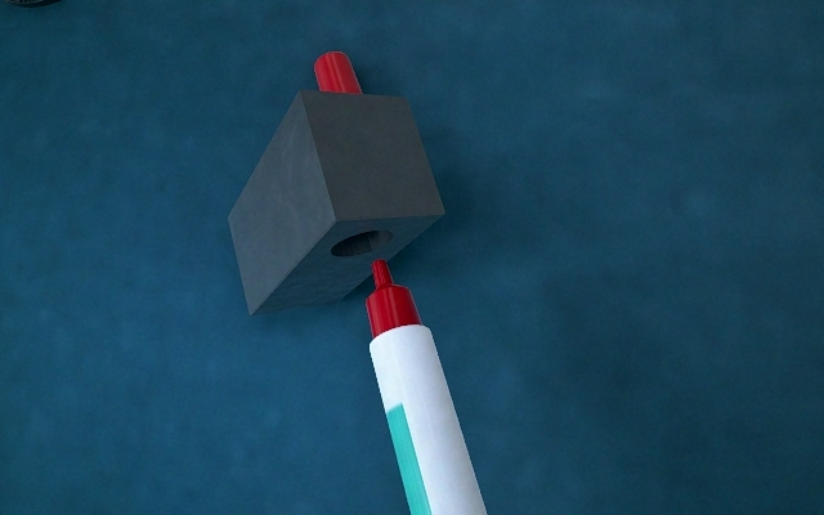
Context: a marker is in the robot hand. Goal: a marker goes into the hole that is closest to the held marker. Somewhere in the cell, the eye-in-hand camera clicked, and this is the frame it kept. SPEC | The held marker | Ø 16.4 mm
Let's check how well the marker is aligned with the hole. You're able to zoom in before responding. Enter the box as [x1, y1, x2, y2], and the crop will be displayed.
[270, 150, 630, 510]
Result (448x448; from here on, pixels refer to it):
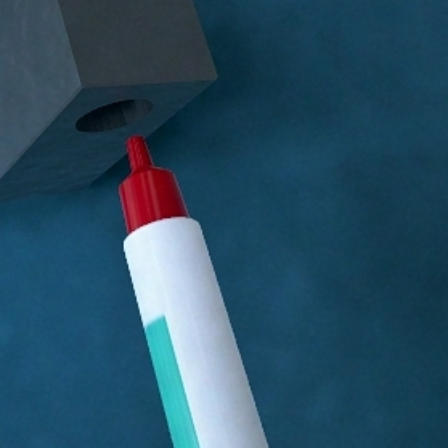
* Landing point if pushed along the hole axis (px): (127, 113)

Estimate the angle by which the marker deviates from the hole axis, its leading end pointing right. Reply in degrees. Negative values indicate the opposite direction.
1
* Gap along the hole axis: 0.0065 m

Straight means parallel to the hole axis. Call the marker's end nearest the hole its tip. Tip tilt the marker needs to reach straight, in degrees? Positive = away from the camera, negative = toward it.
-12°

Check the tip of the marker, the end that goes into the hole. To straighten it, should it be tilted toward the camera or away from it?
Toward the camera
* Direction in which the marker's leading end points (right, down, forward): [-0.26, -0.85, 0.46]
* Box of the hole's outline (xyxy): [75, 99, 153, 132]
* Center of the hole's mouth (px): (114, 116)
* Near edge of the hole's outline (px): (110, 103)

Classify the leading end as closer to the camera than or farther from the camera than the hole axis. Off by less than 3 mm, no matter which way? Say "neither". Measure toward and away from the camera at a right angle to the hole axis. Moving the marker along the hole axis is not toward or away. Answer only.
neither

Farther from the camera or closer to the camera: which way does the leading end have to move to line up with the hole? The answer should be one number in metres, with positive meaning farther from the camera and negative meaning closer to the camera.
-0.0001

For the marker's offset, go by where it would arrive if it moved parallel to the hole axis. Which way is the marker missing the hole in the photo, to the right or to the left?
It's missing it to the right.

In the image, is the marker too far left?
No
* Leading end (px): (134, 139)
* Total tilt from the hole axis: 12°
